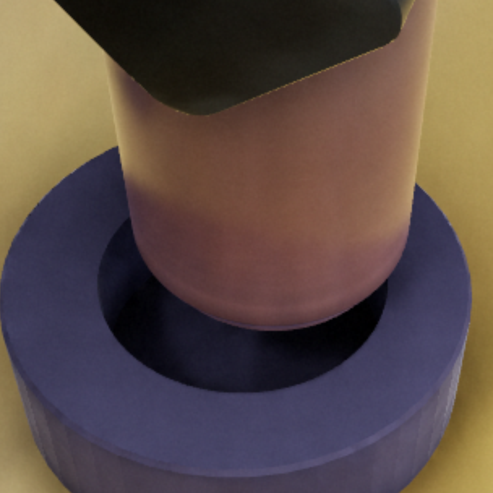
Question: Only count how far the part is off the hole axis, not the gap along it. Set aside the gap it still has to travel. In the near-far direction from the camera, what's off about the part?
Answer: It's too far from the camera.

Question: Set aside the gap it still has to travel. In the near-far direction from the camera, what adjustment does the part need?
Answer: Move it nearer the camera.

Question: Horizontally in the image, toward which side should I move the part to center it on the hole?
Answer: The left.

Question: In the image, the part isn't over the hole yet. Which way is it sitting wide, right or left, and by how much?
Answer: Right, 2.8 mm

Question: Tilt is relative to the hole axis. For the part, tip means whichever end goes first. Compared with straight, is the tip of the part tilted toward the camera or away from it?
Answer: The tip is tilted 3.7° away from the camera.

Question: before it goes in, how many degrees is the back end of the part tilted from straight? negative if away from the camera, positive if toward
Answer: +3.7°
